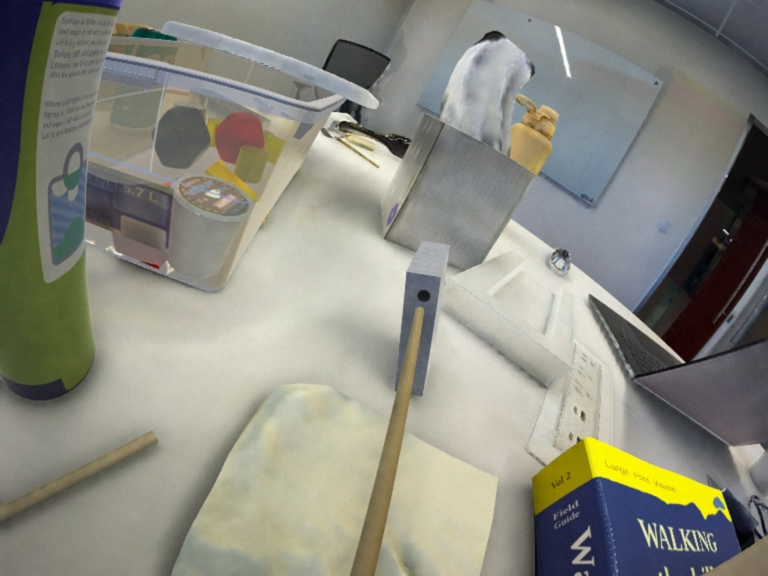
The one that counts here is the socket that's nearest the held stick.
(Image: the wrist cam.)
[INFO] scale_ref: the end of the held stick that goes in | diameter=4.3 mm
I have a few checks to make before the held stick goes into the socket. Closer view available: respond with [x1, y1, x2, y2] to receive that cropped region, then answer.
[370, 260, 470, 360]
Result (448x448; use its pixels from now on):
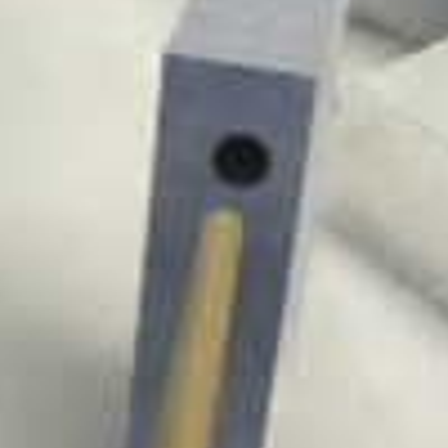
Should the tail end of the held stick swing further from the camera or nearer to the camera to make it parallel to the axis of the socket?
Nearer
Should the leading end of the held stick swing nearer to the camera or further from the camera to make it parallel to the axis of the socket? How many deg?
Further, 5.1 degrees
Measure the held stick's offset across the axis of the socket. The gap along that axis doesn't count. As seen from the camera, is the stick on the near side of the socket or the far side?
far
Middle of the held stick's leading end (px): (223, 223)
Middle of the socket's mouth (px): (240, 161)
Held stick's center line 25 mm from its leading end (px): (190, 395)
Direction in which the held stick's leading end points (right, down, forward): [0.19, -0.51, 0.84]
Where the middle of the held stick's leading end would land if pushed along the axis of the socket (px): (239, 175)
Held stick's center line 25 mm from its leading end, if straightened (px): (172, 367)
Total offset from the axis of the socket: 2 mm
